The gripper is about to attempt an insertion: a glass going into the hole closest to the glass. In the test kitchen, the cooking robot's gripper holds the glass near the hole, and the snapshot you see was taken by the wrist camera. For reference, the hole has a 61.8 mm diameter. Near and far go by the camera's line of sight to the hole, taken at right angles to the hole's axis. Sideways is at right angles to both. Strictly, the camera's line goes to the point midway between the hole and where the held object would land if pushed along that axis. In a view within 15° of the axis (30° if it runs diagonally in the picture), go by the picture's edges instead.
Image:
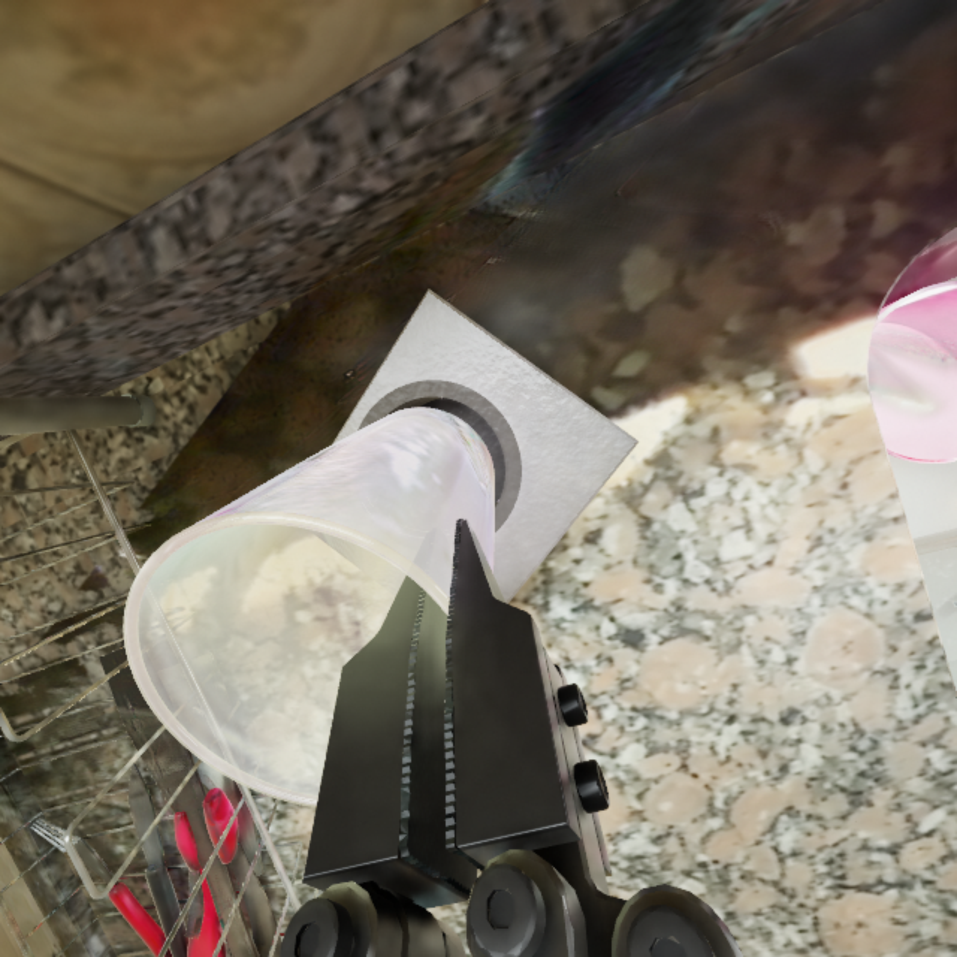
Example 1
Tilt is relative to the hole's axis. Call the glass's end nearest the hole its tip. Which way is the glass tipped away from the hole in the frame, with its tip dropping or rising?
rising

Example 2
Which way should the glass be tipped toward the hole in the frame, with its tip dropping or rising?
dropping

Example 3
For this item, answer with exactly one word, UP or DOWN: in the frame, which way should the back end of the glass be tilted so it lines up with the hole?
UP
